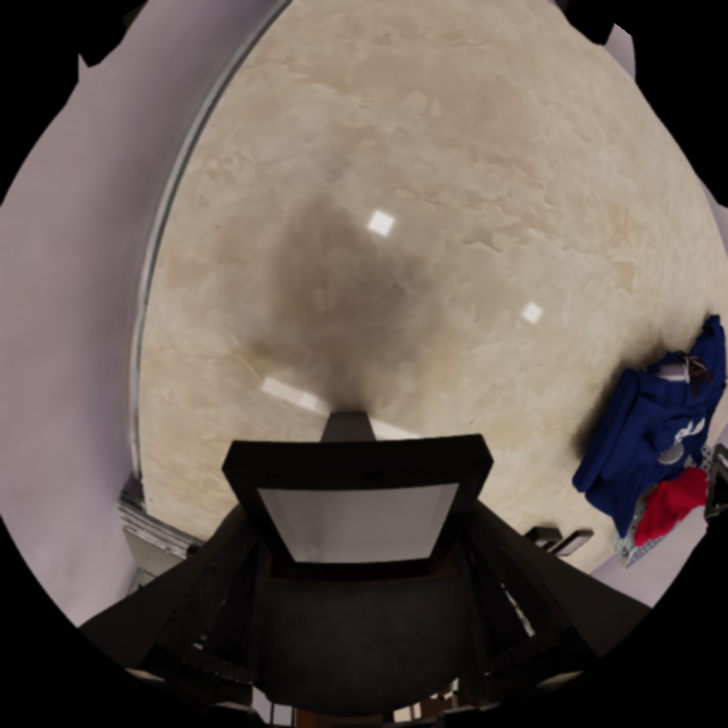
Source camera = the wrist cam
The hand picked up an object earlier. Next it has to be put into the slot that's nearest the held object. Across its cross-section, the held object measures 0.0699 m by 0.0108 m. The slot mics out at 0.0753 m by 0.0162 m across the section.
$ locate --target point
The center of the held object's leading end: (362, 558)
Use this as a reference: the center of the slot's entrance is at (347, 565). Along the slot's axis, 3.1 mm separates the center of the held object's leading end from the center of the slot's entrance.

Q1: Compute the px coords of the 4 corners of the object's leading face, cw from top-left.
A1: (283, 545), (439, 541), (444, 562), (280, 566)
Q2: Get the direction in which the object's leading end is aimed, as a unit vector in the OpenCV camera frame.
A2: [0.01, 0.86, 0.51]
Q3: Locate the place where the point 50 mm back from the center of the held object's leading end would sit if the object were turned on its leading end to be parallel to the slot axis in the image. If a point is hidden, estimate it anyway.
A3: (357, 487)
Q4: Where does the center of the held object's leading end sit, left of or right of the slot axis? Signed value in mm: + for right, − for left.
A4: 7
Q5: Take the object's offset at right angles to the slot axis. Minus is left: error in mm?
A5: 7 mm
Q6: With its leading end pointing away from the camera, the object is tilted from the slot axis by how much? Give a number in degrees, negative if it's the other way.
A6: 5
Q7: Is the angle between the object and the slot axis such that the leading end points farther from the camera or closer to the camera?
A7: Farther
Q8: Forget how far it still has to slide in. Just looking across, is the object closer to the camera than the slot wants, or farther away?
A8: farther away
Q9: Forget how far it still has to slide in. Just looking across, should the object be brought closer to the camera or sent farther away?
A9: closer
